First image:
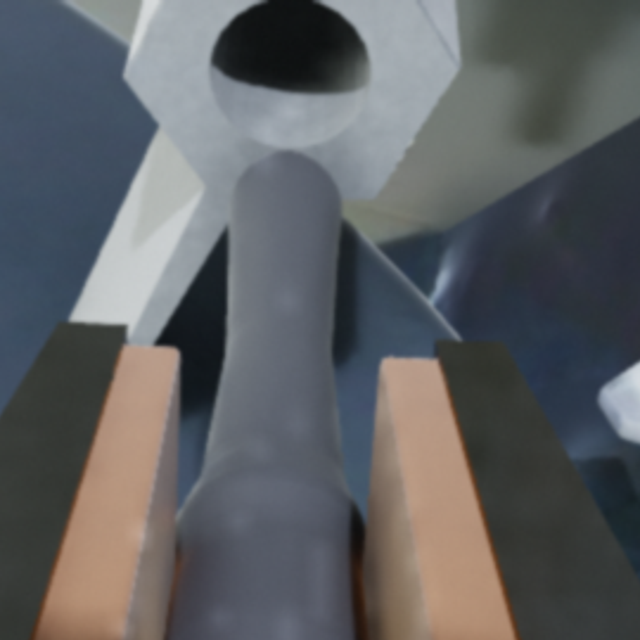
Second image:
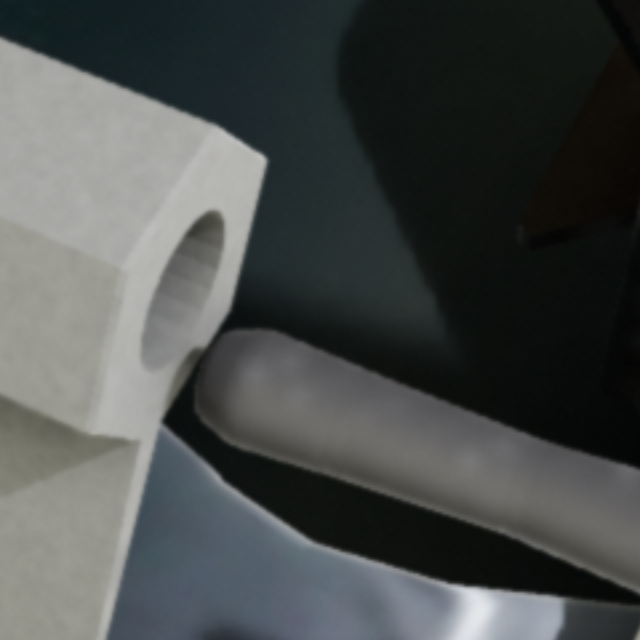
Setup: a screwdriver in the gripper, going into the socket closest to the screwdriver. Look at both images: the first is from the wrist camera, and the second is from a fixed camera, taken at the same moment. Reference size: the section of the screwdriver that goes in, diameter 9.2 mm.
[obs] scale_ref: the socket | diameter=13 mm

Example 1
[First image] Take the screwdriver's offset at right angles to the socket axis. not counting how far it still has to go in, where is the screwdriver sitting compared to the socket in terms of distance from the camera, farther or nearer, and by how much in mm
farther, 9 mm
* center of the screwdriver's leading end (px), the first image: (286, 182)
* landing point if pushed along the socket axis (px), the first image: (287, 172)
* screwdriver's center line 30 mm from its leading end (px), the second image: (570, 504)
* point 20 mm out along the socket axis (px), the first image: (278, 207)
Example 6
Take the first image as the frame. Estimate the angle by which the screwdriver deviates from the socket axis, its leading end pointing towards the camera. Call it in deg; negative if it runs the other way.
-4
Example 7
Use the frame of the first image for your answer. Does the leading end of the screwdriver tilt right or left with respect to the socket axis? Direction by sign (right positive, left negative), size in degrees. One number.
-1
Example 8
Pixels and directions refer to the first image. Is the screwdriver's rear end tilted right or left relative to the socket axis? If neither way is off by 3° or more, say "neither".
neither
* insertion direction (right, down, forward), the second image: [-0.88, -0.38, 0.27]
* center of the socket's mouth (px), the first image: (290, 75)
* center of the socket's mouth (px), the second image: (183, 292)
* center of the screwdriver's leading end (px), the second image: (203, 369)
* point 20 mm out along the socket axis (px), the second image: (429, 397)
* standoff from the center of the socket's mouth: 2 mm
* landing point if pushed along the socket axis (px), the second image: (184, 361)
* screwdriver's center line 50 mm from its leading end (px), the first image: (268, 573)
